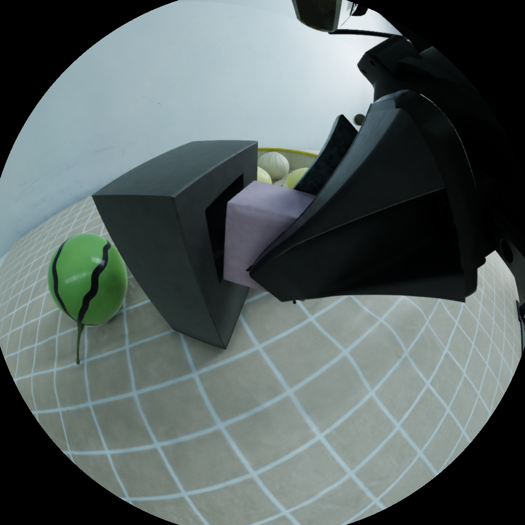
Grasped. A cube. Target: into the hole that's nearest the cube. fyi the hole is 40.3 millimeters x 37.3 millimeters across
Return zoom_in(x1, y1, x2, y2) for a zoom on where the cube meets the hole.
zoom_in(140, 120, 360, 340)
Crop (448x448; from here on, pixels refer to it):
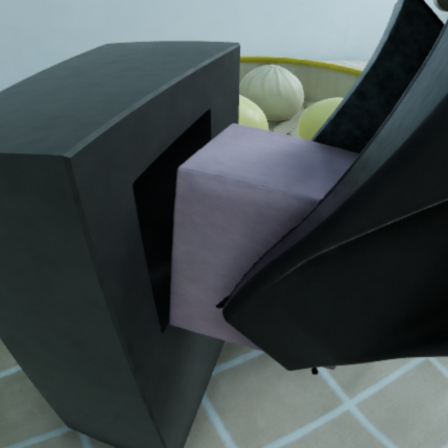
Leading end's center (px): (198, 218)
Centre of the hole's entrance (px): (184, 219)
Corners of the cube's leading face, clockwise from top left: (171, 166), (229, 121), (214, 248), (168, 327)
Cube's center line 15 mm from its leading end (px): (261, 232)
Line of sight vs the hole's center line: 69 degrees
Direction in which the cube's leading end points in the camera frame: [-0.96, -0.25, 0.09]
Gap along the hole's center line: 2.2 mm
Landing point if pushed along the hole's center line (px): (189, 216)
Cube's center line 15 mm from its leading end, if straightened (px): (261, 229)

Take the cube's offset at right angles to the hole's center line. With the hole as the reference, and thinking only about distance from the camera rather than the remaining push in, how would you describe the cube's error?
Further from the camera than the target

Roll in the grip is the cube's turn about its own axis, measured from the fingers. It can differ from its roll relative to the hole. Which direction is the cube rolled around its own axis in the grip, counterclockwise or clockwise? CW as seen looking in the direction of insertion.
Clockwise

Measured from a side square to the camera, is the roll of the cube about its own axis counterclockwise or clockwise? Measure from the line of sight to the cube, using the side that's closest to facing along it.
Counterclockwise

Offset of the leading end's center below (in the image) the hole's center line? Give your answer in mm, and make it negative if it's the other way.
-0.8

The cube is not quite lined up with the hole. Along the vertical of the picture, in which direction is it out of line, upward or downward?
Upward

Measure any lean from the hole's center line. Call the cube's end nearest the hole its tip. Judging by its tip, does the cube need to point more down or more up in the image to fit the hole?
down

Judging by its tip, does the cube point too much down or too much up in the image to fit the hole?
up

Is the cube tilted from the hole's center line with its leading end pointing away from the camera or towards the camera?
Towards

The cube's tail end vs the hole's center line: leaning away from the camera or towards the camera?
Away

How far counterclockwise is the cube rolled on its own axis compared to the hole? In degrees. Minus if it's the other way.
-8
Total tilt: 4 degrees
